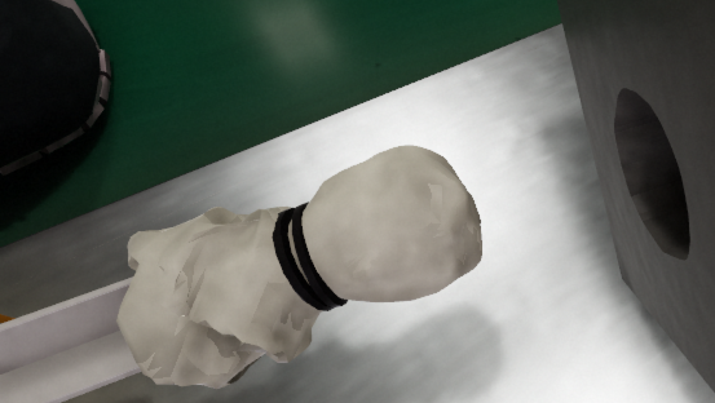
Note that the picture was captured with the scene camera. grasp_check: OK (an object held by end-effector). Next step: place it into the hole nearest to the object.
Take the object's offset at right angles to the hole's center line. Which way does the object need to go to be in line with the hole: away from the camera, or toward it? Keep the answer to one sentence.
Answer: It needs to go toward the camera.

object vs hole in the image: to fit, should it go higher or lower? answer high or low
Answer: low

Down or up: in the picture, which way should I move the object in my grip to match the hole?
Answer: down

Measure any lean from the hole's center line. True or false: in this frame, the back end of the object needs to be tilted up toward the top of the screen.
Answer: True

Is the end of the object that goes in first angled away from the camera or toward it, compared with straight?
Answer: toward
